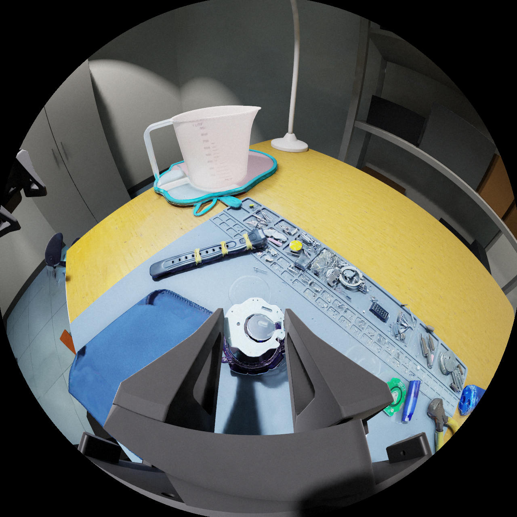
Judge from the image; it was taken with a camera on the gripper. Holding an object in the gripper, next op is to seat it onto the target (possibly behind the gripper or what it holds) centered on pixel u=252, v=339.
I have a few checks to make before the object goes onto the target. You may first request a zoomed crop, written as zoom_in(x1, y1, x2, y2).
zoom_in(210, 280, 310, 380)
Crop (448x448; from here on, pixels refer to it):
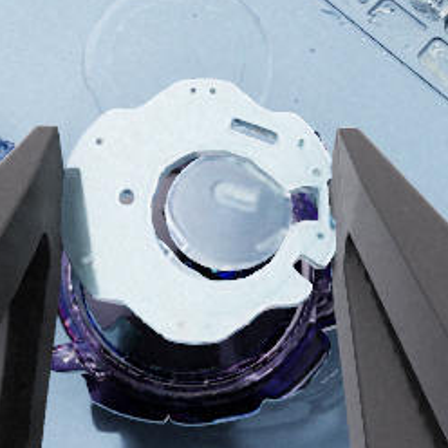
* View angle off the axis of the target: 11 degrees
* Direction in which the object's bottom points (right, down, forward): [0.02, 0.62, 0.78]
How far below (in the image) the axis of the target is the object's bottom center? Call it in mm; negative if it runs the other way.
-2.1
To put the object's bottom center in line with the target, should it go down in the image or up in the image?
Down
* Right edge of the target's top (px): (295, 266)
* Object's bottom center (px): (198, 210)
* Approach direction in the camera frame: [-0.01, 0.59, 0.80]
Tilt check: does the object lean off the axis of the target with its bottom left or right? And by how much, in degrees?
Right, 1 degree
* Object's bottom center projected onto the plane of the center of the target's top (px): (200, 255)
